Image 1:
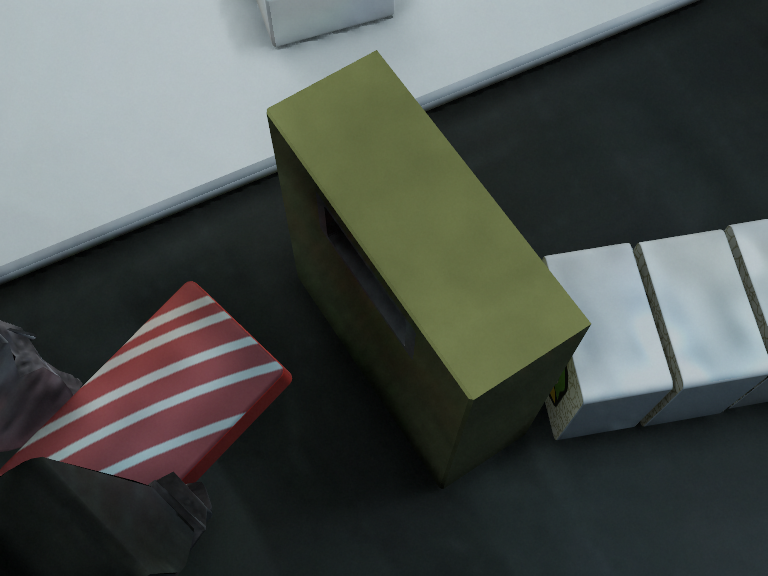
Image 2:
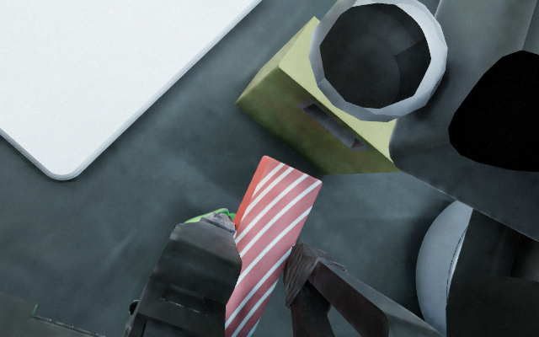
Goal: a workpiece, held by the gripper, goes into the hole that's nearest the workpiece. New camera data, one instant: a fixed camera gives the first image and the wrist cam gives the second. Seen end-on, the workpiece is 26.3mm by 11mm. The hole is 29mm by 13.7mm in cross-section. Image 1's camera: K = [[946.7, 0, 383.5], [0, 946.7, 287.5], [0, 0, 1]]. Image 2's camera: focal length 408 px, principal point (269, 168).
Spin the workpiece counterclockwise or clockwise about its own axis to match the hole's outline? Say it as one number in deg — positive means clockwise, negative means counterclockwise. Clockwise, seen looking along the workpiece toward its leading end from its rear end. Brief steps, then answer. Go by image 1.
Across its leading end, its midline runs from (197, 283) to (291, 374)
Matched to the hole, that would run from (198, 285) to (290, 373)
So it's rolled about 4° clockwise
=> -4
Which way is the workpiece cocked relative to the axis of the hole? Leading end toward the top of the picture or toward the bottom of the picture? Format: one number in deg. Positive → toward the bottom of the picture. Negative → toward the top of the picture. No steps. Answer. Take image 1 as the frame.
-15
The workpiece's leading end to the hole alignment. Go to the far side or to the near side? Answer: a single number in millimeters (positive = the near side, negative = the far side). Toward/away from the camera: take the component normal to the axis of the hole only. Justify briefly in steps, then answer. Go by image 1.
Image 1: leading end at (243, 328), hole at (364, 276)
Image 2: leading end at (293, 168), hole at (333, 127)
Let g be the gap along the axis, d the offset away from image 1's camera, and s the offset downward in image 1
s ≈ -3.3 mm
In image 1 it looks 25.2 mm out along the axis: 0.98 g + 0.2 d = 25.2
In image 2 it looks -4.2 mm across the axis (right is positive): -0.61 d + 0.79 s = -4.2
Solving: g = 25.2 mm, d = 2.6 mm
=> +2.6
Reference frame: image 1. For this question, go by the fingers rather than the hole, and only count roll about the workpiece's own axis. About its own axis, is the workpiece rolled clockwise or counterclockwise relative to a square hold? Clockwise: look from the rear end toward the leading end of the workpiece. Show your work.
Across its leading end, its midline runs from (197, 283) to (291, 374)
Square in the fingers, that would run from (199, 285) to (290, 373)
So it's rolled about 5° clockwise
=> Clockwise
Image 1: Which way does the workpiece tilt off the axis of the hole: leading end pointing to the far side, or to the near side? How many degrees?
Near side, 5°
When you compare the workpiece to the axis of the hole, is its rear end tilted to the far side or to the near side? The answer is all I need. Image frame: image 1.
Far side
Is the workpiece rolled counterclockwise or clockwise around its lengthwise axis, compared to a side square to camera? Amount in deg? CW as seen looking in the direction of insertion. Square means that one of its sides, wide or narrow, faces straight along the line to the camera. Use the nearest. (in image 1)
Counterclockwise, 16°
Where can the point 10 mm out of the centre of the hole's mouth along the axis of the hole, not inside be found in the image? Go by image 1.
(321, 302)
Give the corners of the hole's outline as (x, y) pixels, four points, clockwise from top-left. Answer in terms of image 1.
(324, 205), (406, 322), (404, 346), (327, 236)
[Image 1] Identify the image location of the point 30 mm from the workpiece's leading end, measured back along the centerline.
(131, 442)
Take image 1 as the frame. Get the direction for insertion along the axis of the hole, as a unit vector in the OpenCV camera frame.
[0.84, -0.50, 0.22]
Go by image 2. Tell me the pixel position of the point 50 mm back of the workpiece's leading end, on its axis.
(244, 274)
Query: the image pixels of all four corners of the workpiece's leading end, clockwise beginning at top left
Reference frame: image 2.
(263, 154), (270, 157), (324, 182), (314, 177)
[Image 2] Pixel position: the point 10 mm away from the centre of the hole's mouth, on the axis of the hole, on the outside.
(320, 145)
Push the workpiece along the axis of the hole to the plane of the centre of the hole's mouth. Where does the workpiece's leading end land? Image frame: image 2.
(325, 121)
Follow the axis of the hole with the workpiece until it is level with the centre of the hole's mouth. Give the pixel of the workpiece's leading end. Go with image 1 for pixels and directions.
(353, 263)
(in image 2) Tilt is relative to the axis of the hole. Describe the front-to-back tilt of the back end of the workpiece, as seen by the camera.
Leaning away from the camera
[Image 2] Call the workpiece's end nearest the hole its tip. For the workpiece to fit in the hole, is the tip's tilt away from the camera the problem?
No
